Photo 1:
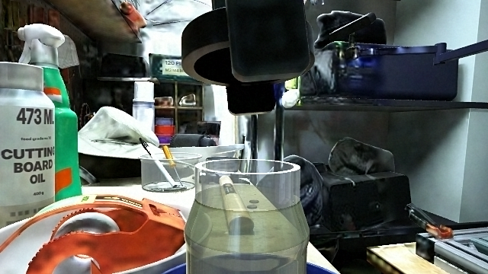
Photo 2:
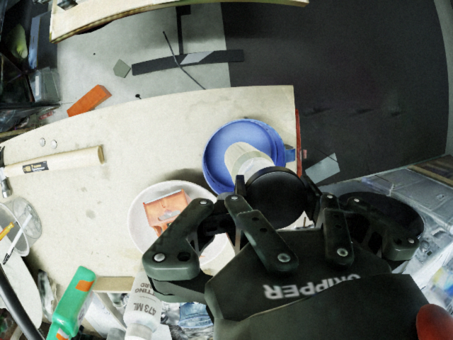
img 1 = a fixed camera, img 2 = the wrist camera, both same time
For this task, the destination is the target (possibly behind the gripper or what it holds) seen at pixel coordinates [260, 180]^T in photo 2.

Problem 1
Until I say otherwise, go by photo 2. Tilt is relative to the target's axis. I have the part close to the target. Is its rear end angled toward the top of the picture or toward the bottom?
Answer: Bottom
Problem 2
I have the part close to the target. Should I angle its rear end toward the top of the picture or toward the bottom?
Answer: Top
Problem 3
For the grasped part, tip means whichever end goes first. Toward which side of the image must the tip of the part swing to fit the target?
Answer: Left
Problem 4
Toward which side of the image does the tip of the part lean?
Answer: Right
